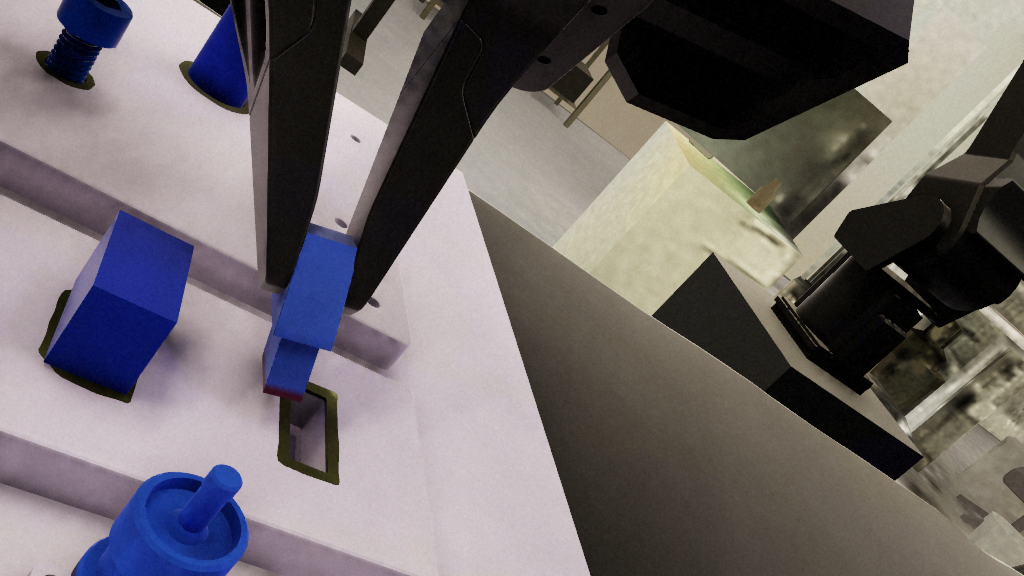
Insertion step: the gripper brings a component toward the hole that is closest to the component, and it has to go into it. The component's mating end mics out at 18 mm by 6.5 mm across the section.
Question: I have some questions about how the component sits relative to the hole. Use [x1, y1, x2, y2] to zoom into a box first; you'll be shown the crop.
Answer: [130, 140, 510, 520]
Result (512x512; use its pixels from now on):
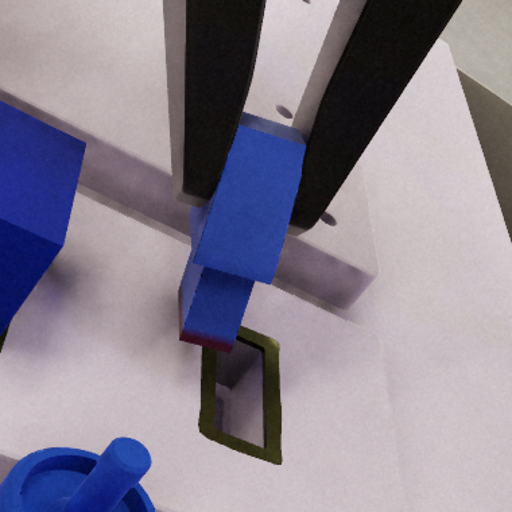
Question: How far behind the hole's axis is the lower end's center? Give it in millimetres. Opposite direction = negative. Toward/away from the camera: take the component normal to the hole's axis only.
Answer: 0.5
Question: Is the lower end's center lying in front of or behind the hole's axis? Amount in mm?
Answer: Behind, 0.5 mm
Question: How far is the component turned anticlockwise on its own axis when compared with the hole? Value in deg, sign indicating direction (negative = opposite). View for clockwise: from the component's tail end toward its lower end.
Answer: -4.9
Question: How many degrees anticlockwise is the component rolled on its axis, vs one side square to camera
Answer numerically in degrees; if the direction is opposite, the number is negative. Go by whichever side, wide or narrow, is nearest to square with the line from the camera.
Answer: 7.8
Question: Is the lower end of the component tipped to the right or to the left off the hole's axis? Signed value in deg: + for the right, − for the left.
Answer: 18.4
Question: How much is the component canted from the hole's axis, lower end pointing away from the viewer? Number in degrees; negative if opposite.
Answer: -12.5
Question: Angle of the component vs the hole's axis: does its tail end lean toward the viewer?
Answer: No
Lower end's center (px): [203, 320]
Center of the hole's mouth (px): [241, 385]
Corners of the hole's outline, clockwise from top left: [216, 325], [265, 347], [267, 450], [213, 428]
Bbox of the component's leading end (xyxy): [177, 290, 230, 353]
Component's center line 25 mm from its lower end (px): [267, 136]
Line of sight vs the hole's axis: 55.3 deg
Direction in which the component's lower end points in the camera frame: [-0.36, 0.92, 0.16]
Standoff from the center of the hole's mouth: 3.9 mm
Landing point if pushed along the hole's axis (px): [186, 341]
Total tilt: 22.2 deg
